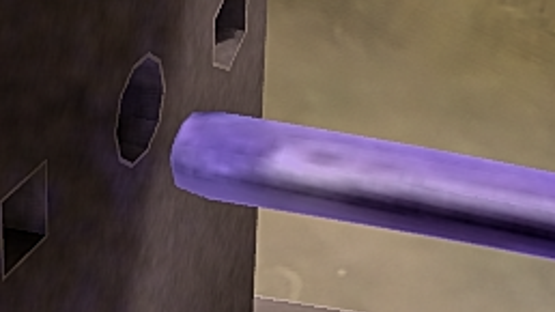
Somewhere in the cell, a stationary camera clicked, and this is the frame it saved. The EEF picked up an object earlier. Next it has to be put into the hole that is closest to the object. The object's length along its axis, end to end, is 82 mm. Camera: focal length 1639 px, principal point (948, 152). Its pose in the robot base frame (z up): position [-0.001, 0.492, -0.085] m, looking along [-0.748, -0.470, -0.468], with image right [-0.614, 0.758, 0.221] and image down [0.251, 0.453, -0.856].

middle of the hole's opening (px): (140, 110)
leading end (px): (178, 148)
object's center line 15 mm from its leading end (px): (372, 187)
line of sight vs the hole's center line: 70 degrees
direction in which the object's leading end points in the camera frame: [-0.97, -0.21, -0.09]
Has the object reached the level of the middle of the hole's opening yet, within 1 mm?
no
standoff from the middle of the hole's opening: 2.9 mm
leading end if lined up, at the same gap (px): (179, 117)
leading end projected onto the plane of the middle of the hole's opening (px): (140, 141)
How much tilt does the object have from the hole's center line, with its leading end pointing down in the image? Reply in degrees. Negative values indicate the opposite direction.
0
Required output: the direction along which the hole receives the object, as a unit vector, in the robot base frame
[0.62, -0.78, 0.00]
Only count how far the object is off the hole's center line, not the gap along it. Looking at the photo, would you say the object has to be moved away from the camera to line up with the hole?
No
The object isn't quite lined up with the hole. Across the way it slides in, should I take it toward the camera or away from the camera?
toward
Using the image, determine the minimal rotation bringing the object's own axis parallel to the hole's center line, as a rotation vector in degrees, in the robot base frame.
[0, 0, 1]
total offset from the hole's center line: 2.7 mm
